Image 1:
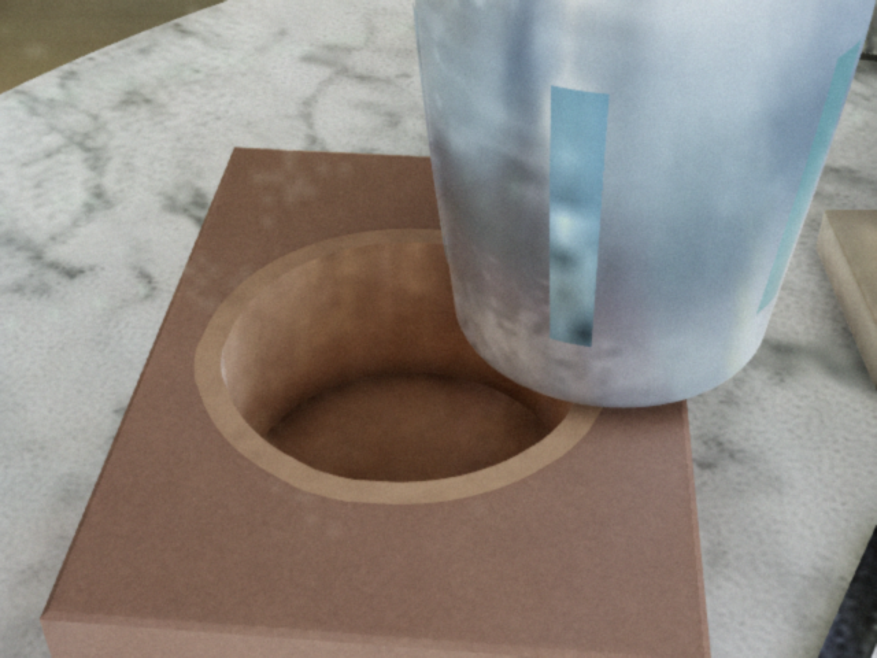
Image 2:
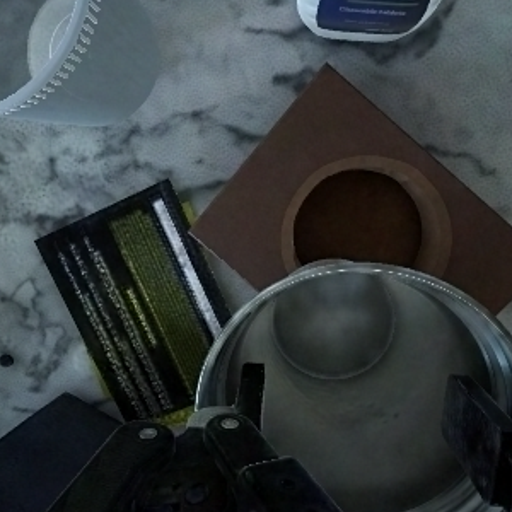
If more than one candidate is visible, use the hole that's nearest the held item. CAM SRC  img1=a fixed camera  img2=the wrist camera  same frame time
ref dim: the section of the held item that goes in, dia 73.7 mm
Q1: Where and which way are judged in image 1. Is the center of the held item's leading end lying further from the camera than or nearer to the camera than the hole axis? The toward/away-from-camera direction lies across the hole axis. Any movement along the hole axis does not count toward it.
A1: Further

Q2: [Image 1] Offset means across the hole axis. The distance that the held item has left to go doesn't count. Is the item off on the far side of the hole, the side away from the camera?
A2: Yes

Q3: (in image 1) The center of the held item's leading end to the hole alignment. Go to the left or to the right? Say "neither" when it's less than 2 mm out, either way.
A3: Left

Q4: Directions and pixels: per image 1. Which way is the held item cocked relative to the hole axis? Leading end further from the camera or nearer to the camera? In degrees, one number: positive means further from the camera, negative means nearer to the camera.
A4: -1

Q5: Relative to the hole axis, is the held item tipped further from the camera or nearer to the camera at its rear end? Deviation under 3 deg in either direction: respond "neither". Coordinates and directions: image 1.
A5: neither
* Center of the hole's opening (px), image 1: (404, 349)
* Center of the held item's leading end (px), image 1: (604, 312)
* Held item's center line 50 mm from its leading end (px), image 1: (627, 100)
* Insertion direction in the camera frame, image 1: [0.00, 0.77, 0.64]
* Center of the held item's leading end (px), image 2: (333, 318)
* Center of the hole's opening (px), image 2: (365, 240)
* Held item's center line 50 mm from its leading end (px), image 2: (341, 349)
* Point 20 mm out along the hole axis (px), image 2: (370, 245)
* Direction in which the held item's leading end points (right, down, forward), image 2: [0.08, -0.18, 0.98]
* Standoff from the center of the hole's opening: 1 mm
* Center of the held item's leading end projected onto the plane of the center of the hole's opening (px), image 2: (333, 318)
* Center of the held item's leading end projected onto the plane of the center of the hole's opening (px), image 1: (604, 314)

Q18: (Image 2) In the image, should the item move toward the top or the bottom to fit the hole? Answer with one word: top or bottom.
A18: top

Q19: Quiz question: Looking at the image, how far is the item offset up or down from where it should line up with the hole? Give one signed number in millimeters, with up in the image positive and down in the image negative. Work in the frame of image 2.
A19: -41 mm

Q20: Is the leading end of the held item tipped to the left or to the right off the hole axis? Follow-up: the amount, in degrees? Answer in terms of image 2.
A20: Left, 1 deg

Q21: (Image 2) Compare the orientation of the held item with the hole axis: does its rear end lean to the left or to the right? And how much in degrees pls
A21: Right, 1 deg
